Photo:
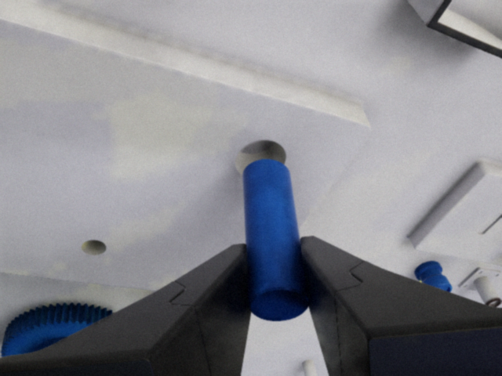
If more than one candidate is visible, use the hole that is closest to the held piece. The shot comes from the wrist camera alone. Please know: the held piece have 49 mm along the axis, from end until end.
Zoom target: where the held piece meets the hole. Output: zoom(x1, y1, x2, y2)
zoom(170, 70, 450, 350)
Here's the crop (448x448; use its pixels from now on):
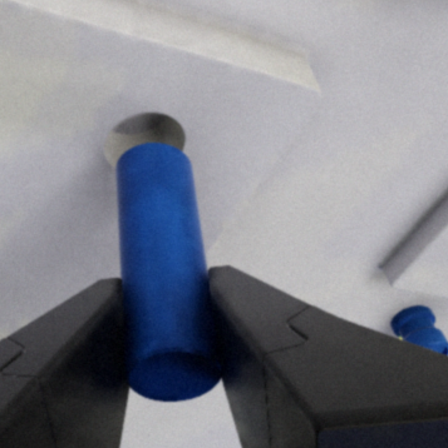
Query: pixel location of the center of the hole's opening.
(144, 144)
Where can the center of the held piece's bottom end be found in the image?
(153, 168)
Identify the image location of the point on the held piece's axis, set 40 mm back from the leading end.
(169, 331)
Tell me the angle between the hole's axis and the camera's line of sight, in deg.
42 degrees
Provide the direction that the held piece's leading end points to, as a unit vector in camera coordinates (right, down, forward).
[-0.04, -0.70, 0.71]
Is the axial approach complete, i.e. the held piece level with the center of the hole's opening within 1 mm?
no
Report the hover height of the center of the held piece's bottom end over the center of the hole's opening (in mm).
9.8 mm
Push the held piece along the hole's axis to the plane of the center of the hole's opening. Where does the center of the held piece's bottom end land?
(146, 137)
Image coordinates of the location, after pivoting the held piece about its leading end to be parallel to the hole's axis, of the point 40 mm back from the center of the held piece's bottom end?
(195, 328)
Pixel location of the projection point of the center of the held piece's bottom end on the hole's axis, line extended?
(152, 175)
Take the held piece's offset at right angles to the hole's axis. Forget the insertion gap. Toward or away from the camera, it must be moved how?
Away from the camera
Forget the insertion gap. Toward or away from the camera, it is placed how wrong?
Too much toward the camera
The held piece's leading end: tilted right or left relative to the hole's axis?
right
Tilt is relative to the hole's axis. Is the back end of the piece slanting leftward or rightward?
It slants leftward.
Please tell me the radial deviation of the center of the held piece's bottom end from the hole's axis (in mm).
1.9 mm
